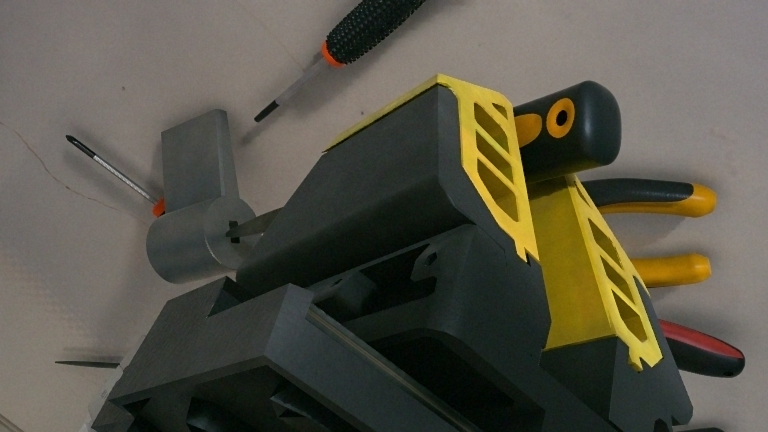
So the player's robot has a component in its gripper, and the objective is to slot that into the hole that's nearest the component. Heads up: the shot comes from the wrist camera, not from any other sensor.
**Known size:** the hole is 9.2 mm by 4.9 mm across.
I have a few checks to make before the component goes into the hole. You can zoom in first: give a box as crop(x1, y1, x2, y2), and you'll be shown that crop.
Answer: crop(180, 210, 290, 320)
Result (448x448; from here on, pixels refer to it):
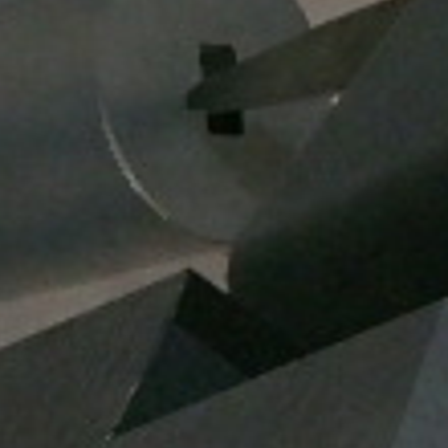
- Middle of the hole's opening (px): (221, 89)
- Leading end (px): (190, 101)
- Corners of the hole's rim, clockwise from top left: (197, 41), (235, 44), (244, 137), (207, 135)
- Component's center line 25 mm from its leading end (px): (323, 61)
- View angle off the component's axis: 29°
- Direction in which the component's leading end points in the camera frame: [-0.64, 0.16, 0.75]
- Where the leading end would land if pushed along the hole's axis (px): (188, 101)
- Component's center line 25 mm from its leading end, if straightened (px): (378, 47)

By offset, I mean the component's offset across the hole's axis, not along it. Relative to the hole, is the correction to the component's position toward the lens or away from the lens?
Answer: Away from the lens

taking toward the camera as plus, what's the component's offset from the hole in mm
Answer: +4.7 mm

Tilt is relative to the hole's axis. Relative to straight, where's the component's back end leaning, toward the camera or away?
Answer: It's leaning toward the camera.

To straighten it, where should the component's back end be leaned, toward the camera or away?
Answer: It should be leaned away from the camera.

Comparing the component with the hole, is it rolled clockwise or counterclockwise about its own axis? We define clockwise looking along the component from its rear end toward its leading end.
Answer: Clockwise

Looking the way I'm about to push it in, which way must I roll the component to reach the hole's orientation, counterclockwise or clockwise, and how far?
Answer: Counterclockwise, 13°.
